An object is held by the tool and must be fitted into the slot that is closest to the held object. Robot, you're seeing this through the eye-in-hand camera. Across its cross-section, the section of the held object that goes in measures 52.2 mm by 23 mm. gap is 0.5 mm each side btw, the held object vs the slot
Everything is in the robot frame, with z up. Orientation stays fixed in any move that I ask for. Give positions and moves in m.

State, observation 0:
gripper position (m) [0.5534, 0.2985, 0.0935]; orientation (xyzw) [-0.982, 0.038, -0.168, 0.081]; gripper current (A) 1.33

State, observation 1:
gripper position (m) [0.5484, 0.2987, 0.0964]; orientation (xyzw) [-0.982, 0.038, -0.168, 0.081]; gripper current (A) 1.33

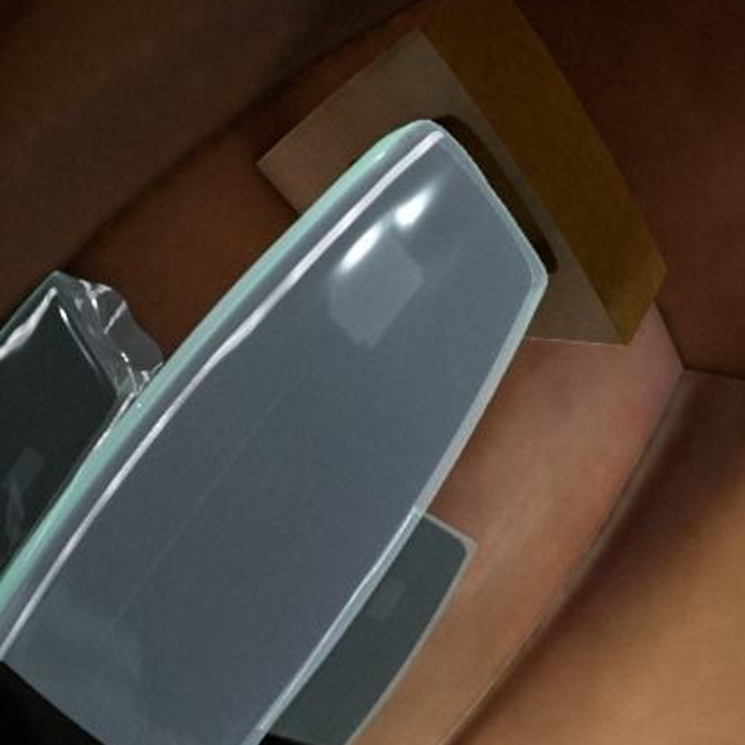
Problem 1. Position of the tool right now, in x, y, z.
[0.5484, 0.2987, 0.0964]
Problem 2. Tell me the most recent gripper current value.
1.33 A
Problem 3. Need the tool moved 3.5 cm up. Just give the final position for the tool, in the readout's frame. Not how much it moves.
[0.5484, 0.2987, 0.1314]
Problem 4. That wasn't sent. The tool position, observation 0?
[0.5534, 0.2985, 0.0935]
